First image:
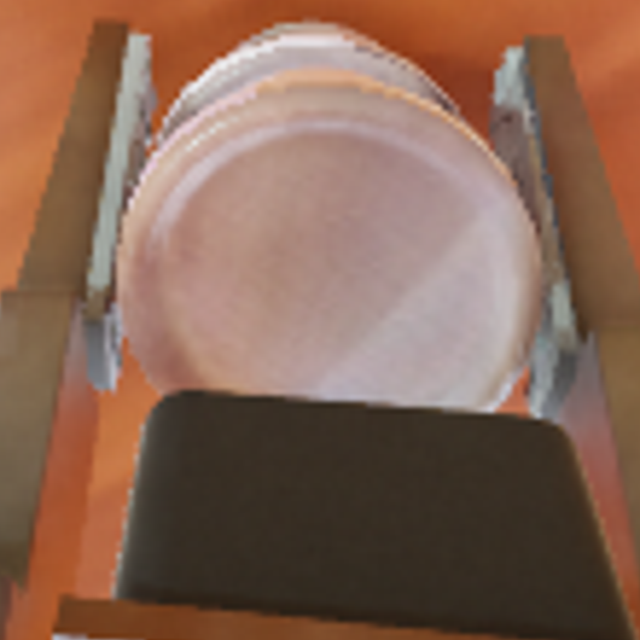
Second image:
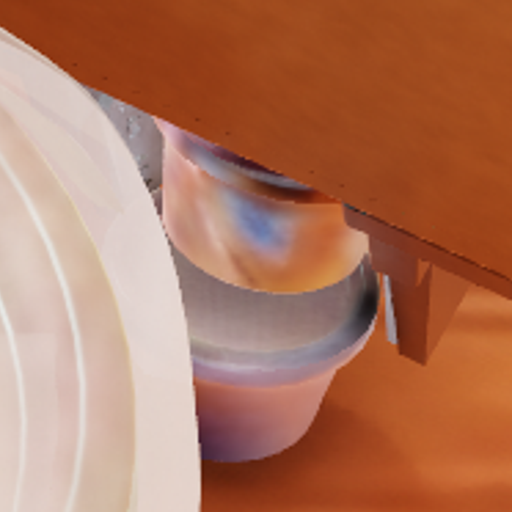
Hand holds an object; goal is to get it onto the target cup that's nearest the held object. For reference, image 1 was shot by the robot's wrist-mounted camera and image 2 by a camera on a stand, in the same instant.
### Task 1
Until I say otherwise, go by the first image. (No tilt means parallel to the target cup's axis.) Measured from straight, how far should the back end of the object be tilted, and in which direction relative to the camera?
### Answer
4°, away from the camera
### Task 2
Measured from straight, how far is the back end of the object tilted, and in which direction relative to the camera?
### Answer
4°, toward the camera
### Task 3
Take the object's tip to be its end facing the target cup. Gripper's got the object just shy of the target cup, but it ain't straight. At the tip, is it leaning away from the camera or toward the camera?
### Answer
Away
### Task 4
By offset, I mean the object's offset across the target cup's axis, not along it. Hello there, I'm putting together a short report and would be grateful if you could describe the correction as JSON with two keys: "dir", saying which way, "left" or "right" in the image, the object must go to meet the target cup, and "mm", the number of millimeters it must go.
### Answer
{"dir": "left", "mm": 0.7}
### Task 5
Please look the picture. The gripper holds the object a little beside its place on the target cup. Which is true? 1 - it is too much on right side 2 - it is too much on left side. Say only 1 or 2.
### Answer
1
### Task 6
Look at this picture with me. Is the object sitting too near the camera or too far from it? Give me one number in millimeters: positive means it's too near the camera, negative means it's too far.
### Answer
+4.5 mm
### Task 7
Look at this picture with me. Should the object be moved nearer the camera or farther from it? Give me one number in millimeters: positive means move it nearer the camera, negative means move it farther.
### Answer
-4.5 mm
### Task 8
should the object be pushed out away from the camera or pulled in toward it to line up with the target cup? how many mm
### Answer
pushed out away from the camera, 4.5 mm
